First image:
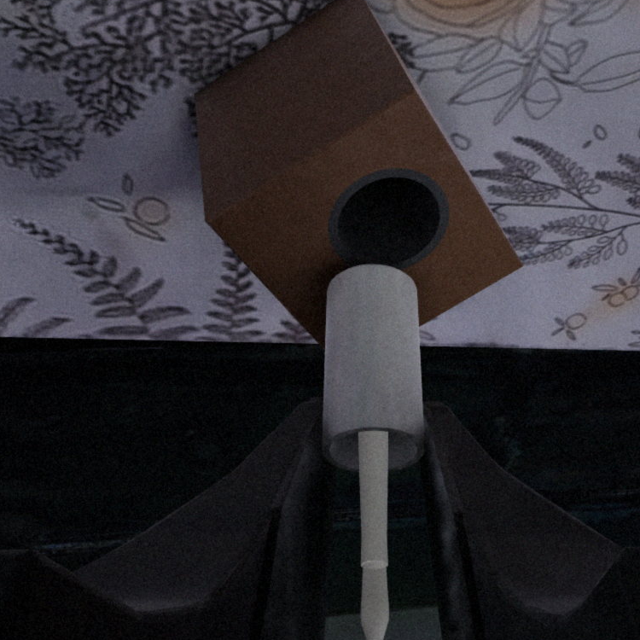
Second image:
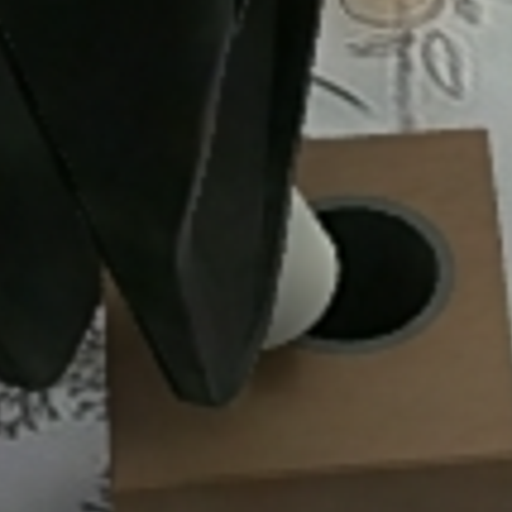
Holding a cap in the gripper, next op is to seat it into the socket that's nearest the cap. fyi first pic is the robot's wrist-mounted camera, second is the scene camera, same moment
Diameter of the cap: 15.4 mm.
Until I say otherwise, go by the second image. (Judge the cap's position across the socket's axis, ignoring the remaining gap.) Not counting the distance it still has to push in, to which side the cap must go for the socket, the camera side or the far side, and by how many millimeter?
To the far side, 6 mm.
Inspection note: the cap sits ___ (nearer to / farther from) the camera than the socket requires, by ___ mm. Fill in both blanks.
Nearer to, 6 mm
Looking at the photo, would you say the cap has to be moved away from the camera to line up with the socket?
Yes
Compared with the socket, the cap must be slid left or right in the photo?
Right
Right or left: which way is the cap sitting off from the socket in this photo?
left
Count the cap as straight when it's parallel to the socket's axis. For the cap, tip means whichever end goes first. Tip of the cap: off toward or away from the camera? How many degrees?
Away, 8°
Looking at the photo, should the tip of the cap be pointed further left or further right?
It should be pointed further left.
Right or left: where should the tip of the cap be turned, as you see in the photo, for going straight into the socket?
left
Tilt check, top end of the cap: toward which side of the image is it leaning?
Left
